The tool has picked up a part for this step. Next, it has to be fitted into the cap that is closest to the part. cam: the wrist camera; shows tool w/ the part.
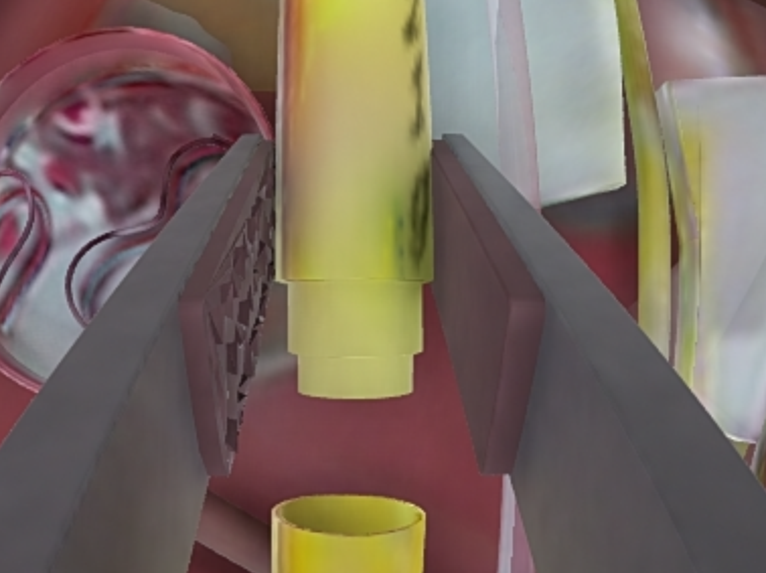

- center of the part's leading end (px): [355, 390]
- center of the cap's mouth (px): [348, 513]
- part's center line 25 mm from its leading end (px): [354, 224]
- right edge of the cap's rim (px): [416, 514]
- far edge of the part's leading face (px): [355, 383]
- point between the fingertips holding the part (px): [352, 194]
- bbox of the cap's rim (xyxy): [281, 496, 415, 534]
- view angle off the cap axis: 73°
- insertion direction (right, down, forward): [-0.02, 0.99, -0.10]
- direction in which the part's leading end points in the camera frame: [0.00, 1.00, -0.06]
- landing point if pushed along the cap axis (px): [351, 517]
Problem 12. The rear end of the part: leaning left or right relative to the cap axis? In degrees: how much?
left, 1°
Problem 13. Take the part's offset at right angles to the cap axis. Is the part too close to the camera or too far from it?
Too close
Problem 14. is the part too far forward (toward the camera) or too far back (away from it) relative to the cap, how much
too far forward, 2 mm
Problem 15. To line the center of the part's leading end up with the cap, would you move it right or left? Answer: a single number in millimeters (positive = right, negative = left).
0
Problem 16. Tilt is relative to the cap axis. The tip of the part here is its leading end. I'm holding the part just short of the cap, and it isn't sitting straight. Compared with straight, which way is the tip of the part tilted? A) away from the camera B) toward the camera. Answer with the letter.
A
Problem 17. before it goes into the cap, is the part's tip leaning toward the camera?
no
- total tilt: 3°
